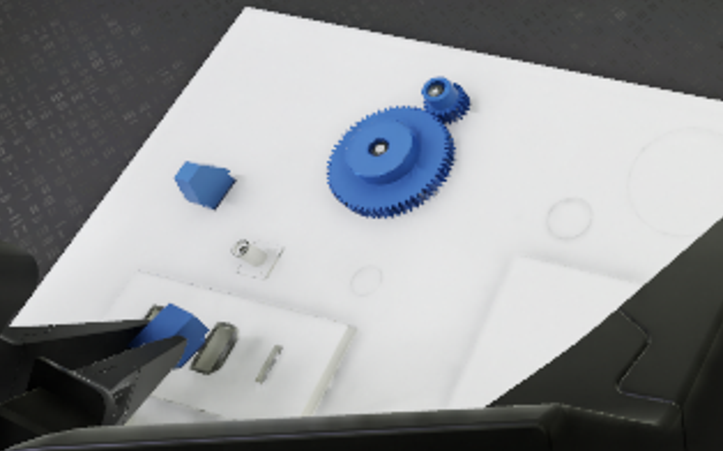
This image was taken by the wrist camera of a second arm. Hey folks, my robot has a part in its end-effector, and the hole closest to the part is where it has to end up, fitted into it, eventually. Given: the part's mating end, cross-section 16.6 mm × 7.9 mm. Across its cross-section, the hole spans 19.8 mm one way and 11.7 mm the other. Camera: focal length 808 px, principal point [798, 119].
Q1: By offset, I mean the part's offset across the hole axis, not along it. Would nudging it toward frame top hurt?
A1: No
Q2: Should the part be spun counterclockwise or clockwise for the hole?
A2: Counterclockwise
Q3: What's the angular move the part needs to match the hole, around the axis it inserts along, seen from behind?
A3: 9 degrees counterclockwise
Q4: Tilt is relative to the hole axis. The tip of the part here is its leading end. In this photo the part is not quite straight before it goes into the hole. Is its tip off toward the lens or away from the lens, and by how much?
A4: Away from the lens, 11°
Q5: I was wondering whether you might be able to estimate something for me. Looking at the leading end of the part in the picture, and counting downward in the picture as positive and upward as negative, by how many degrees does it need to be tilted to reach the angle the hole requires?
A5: -9°
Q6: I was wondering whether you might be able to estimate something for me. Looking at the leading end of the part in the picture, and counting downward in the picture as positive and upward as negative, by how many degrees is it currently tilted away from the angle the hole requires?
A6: +9°
